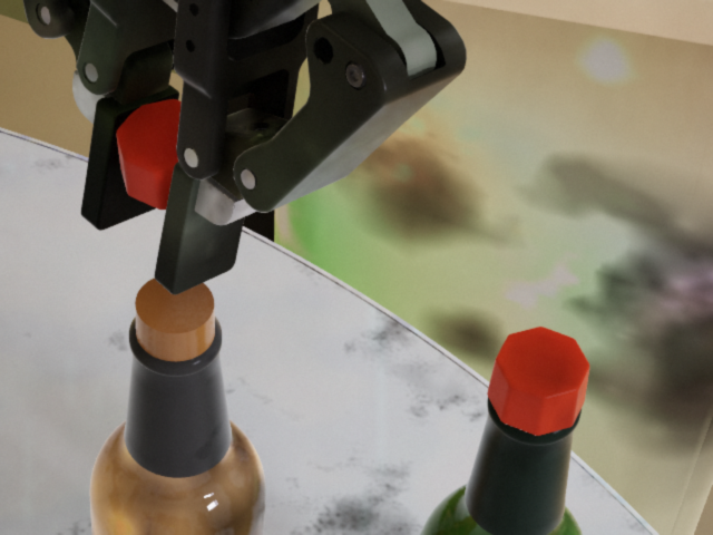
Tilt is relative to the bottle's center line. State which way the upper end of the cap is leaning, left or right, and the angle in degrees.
Left, 5 degrees
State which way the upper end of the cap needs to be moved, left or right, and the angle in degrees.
Right, 5 degrees
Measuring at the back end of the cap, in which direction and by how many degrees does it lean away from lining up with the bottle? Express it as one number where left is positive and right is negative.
+5°
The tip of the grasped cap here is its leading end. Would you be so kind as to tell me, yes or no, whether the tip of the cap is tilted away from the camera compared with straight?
Yes
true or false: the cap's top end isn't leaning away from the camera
true
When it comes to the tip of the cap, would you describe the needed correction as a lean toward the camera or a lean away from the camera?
Toward
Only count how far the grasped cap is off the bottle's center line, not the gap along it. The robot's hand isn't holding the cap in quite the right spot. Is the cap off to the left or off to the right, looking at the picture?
It's off to the left.
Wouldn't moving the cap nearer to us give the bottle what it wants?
Yes
